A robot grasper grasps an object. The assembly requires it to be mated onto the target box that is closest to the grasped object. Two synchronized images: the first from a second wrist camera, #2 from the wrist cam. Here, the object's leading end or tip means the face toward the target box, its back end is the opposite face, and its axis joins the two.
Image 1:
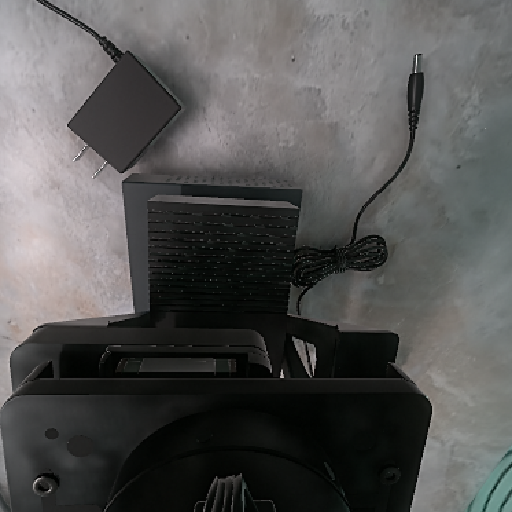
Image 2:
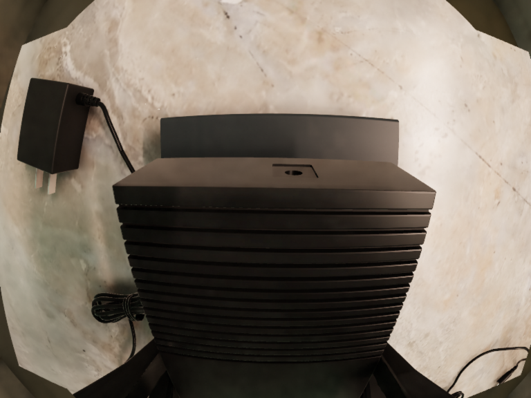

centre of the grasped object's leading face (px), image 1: (217, 319)
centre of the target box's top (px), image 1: (211, 305)
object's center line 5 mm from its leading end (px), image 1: (217, 324)
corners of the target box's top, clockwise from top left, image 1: (120, 181), (304, 189), (274, 392), (141, 393)
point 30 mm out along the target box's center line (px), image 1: (210, 336)
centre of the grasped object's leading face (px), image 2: (270, 335)
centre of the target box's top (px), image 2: (279, 294)
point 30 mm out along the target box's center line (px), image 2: (281, 336)
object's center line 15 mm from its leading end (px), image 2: (269, 366)
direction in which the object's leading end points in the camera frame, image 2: [0.03, -0.36, 0.93]
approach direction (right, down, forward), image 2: [0.02, -0.21, 0.98]
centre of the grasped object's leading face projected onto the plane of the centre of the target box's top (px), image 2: (270, 305)
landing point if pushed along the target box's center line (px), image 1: (217, 298)
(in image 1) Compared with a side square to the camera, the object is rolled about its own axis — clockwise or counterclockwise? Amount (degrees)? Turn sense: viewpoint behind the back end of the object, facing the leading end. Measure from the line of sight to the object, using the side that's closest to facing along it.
3 degrees clockwise
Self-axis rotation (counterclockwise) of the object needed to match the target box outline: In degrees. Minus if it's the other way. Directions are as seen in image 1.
1
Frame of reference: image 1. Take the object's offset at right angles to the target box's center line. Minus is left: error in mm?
4.1 mm
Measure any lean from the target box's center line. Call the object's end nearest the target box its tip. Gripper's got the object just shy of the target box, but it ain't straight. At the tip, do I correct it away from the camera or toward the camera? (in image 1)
Toward
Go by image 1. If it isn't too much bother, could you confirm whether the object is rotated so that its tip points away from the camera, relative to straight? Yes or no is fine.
Yes
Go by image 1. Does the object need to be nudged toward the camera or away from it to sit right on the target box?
Away from it
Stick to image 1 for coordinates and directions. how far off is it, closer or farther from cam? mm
closer, 6.0 mm
